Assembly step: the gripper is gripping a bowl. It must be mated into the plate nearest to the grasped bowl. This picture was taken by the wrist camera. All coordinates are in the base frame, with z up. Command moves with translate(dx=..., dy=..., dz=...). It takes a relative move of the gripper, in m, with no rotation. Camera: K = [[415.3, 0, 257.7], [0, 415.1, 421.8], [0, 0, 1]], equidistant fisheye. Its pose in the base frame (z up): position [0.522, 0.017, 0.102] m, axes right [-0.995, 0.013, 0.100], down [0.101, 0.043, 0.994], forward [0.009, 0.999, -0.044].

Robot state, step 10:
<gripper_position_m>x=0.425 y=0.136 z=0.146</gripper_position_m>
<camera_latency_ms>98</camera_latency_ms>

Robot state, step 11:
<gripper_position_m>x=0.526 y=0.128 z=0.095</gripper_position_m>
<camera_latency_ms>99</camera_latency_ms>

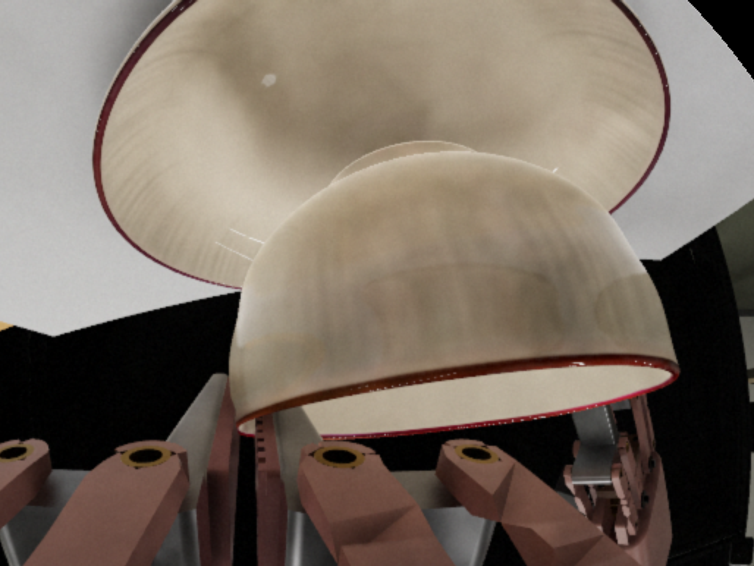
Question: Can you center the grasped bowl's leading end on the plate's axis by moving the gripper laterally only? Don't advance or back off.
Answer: translate(dx=0.001, dy=0.005, dz=0.000)

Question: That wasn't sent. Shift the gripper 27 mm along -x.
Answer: translate(dx=-0.027, dy=0.000, dz=0.000)

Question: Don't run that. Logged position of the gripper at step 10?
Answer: x=0.425 y=0.136 z=0.146
